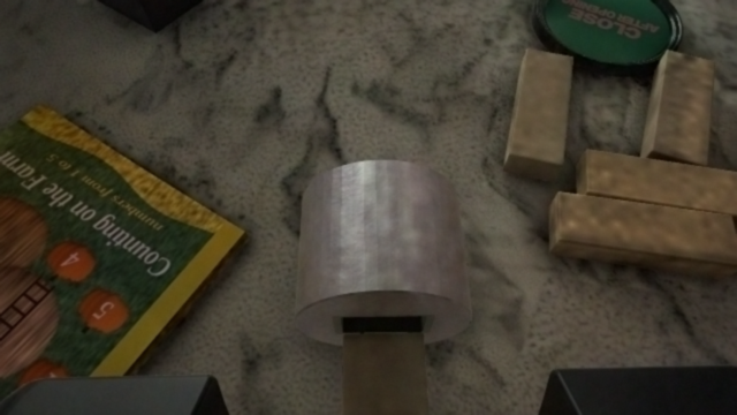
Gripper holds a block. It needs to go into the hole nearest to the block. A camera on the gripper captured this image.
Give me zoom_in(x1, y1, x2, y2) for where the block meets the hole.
zoom_in(300, 275, 440, 415)
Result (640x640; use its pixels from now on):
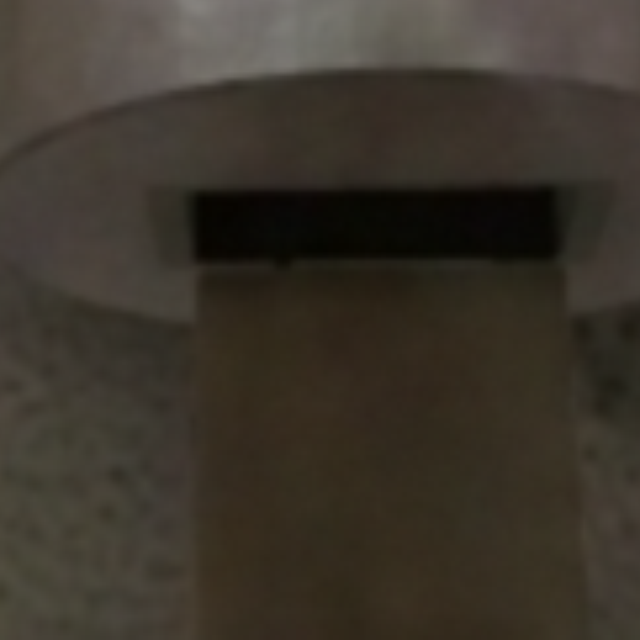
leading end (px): (381, 292)
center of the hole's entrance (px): (379, 226)
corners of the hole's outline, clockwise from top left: (181, 191), (582, 186), (561, 258), (193, 263)
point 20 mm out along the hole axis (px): (387, 522)
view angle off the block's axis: 73°
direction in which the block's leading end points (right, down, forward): [-0.01, -0.85, 0.52]
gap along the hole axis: 3.9 mm
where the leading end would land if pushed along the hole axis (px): (380, 238)

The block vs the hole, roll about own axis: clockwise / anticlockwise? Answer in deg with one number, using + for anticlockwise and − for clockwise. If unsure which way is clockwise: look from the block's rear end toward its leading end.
+2

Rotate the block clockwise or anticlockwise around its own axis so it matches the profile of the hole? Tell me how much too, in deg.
2° clockwise

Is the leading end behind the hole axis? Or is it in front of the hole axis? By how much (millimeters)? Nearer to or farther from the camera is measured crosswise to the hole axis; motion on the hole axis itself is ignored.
2.7 mm behind

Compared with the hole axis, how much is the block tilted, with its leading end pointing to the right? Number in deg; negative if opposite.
0

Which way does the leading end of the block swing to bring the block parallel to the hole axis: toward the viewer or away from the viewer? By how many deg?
1° toward
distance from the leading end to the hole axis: 2.7 mm
